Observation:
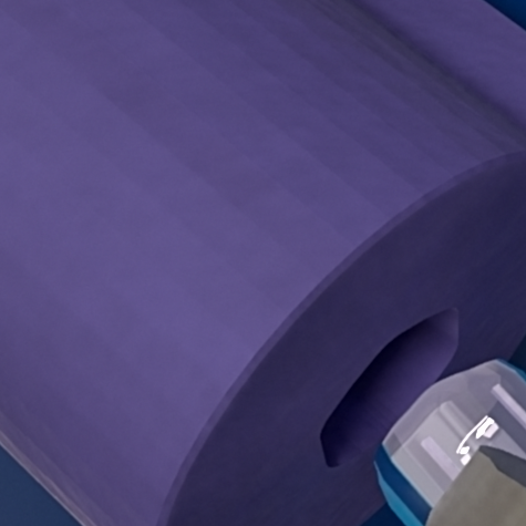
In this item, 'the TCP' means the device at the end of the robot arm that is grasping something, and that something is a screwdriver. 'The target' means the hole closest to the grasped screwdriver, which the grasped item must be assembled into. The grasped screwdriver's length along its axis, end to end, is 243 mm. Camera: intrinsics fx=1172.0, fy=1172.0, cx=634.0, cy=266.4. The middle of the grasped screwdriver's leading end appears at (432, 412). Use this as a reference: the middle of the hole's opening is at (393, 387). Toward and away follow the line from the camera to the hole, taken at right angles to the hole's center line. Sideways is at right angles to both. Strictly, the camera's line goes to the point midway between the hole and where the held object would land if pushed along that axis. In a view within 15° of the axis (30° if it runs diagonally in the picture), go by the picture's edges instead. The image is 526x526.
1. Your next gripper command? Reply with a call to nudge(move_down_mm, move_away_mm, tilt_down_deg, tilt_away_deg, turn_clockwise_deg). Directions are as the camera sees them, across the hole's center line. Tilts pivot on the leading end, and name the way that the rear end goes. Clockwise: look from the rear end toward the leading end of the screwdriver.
nudge(0.9, -1.6, -7, 5, 0)
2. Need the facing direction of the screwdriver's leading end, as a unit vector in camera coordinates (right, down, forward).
[-0.68, -0.64, 0.35]
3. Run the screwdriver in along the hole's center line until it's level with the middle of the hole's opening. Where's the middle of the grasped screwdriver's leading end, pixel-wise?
(401, 385)
